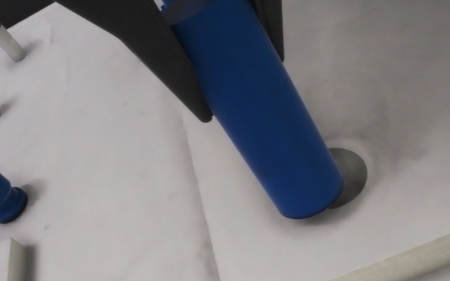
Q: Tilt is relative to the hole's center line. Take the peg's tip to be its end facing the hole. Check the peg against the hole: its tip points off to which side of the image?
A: Right
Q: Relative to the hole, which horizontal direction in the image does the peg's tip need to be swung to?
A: Left
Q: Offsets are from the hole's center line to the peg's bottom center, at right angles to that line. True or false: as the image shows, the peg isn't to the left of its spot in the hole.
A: False
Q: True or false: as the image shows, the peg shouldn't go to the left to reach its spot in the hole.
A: True
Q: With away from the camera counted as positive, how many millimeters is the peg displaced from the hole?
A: -5.2 mm
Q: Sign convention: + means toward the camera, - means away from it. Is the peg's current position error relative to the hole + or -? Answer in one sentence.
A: The error is +.
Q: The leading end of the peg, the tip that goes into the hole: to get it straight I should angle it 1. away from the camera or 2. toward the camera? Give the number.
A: 1
